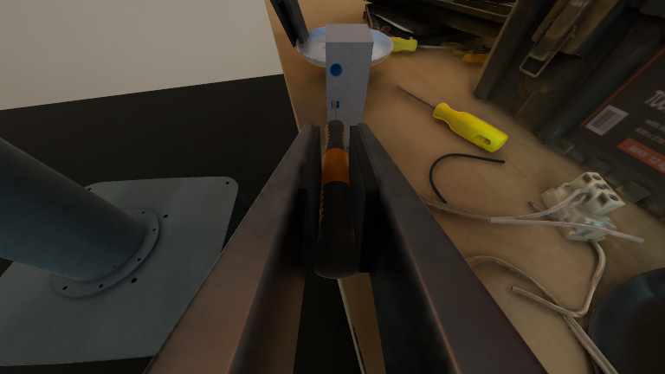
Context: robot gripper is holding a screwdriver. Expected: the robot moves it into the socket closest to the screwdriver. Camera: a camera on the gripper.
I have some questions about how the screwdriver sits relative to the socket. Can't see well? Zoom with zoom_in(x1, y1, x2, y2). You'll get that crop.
zoom_in(270, 30, 370, 130)
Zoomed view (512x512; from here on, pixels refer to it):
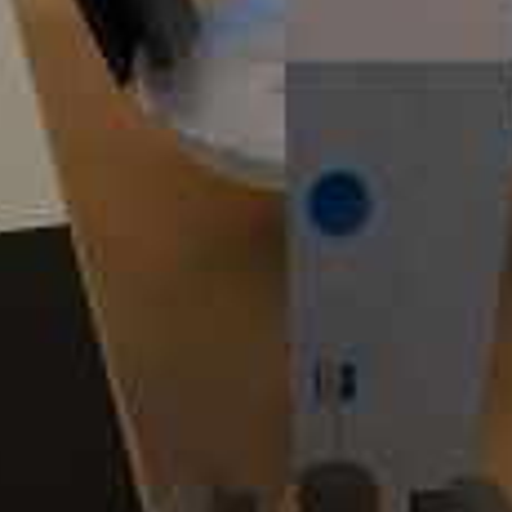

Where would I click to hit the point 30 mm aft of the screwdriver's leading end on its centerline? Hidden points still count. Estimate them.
(334, 459)

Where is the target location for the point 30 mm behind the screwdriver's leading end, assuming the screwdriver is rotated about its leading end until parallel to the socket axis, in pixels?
(338, 484)

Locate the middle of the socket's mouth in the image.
(339, 205)

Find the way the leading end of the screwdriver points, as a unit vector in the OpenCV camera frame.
[0.00, -0.71, 0.70]

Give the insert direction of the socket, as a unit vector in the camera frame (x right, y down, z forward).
[-0.02, -0.79, 0.61]

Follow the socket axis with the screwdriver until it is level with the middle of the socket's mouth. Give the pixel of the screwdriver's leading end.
(326, 256)

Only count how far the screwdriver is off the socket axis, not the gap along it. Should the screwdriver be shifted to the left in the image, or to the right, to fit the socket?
It should be shifted to the right.

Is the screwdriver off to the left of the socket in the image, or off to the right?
It's off to the left.

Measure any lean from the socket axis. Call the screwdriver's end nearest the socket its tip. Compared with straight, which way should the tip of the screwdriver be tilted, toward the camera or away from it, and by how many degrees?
Toward the camera, 7°

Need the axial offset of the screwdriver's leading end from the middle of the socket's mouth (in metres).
0.0341 m

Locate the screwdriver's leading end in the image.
(332, 363)

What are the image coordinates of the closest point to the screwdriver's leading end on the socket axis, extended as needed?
(346, 310)

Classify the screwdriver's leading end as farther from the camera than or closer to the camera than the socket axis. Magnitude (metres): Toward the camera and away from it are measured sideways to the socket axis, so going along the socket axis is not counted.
farther, 0.0081 m

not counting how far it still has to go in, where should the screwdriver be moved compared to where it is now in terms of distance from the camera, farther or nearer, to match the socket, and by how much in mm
nearer, 8.1 mm

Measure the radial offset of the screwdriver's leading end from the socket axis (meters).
0.0085 m
